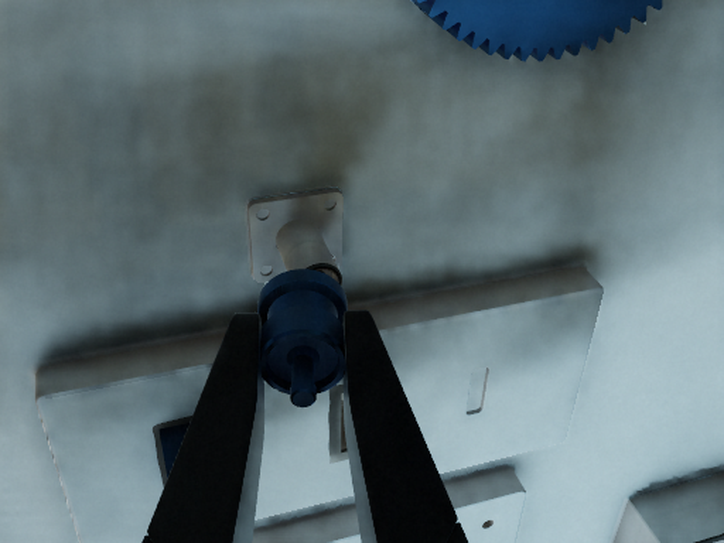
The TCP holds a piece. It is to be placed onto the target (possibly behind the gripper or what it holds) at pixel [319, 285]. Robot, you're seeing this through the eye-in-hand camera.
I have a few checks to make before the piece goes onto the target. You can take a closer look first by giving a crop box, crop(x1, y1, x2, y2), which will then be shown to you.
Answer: crop(170, 200, 410, 440)
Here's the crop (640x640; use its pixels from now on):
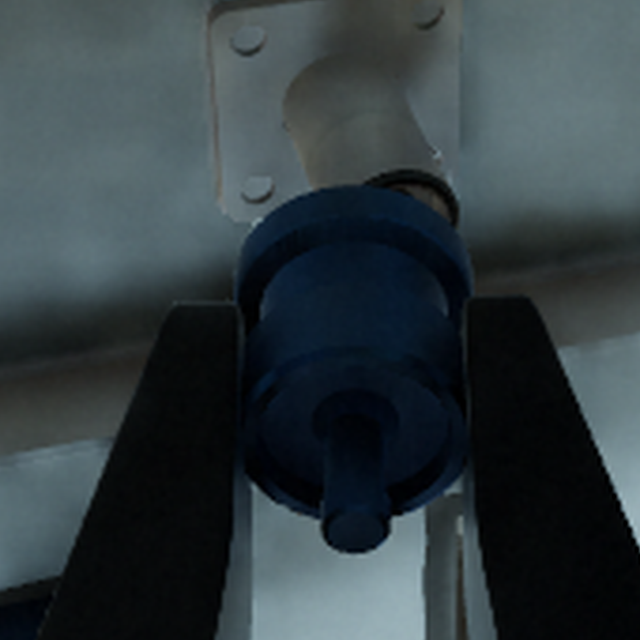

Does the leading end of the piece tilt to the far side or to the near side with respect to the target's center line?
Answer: Far side

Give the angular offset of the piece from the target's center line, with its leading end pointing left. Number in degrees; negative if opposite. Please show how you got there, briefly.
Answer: Leading end at (354, 276)
20 mm back along its center line: (355, 502)
If it were straight, that would be at (444, 493)
The difference has a component of 85.0 px left
At about 18.35 px/mm, that's 85.0 / 18.35 = 4.6 mm
Its tail end leans asin(4.6 / 20) = 13° that way, so its leading end points right
Answer: -13

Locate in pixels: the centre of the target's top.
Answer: (398, 228)

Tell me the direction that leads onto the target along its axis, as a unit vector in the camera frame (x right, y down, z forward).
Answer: [-0.31, -0.57, 0.76]

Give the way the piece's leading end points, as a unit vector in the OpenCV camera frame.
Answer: [-0.07, -0.58, 0.81]

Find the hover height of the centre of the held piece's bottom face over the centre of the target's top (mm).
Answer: 3.7

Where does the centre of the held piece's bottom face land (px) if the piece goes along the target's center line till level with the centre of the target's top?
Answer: (339, 242)

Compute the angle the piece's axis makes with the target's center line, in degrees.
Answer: 14
